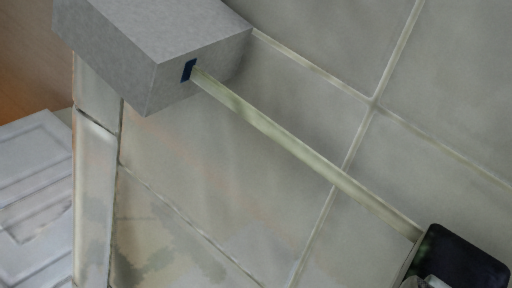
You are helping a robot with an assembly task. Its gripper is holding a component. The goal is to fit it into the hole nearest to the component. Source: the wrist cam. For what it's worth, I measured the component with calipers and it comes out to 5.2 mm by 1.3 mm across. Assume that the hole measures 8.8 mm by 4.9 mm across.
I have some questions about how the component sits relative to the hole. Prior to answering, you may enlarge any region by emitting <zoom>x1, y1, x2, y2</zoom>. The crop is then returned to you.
<zoom>160, 50, 260, 150</zoom>
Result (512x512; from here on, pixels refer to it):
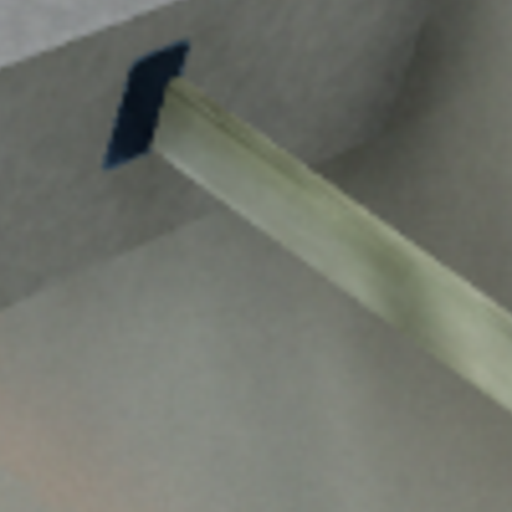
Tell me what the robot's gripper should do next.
Swing the component's rear end 5.0° toward the bottom of the picture, pivoting on its leading end. Turn it 4.3° anticlockwise, as seen from its rear end. Then push it straight in.
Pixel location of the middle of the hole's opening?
(146, 105)
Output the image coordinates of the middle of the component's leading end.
(165, 112)
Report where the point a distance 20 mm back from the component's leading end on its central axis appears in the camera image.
(409, 289)
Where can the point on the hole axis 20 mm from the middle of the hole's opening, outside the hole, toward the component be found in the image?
(370, 304)
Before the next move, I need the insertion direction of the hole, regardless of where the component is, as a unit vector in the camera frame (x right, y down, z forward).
[-0.71, -0.64, 0.30]
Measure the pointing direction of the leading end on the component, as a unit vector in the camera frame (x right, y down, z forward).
[-0.76, -0.57, 0.31]
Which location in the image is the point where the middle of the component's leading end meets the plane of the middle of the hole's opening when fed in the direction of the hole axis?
(150, 98)
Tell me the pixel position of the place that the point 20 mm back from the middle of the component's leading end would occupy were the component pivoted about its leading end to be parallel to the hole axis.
(391, 313)
